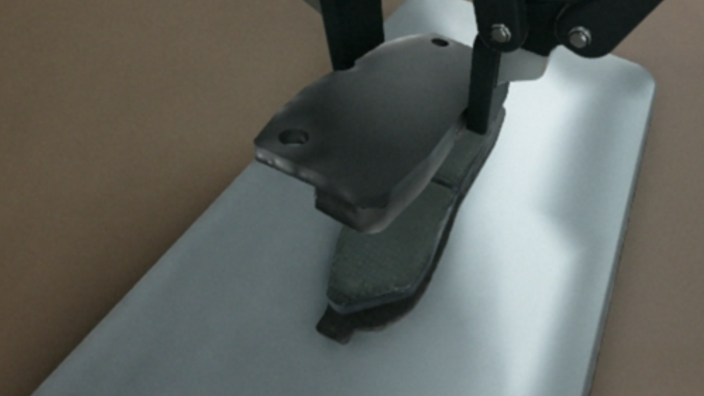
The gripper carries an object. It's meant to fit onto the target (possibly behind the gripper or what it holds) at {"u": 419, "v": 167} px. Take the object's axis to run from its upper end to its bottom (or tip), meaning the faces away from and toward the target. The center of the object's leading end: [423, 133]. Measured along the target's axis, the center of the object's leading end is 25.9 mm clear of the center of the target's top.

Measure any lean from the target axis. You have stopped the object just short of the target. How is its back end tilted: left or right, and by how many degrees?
Right, 7°

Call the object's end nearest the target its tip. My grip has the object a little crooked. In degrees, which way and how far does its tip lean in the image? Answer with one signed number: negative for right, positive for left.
7°

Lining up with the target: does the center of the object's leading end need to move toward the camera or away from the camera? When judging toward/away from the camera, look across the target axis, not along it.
Away

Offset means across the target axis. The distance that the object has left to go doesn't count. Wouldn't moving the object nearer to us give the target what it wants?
No

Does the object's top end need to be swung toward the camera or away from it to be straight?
The top end needs to be swung toward the camera.

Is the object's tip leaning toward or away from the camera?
It's leaning toward the camera.

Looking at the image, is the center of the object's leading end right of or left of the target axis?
Right

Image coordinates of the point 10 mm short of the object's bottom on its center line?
[428, 106]

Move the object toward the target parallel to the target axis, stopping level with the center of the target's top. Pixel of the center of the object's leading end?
[421, 178]

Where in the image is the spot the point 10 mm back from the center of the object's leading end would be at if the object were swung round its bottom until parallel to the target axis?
[423, 112]
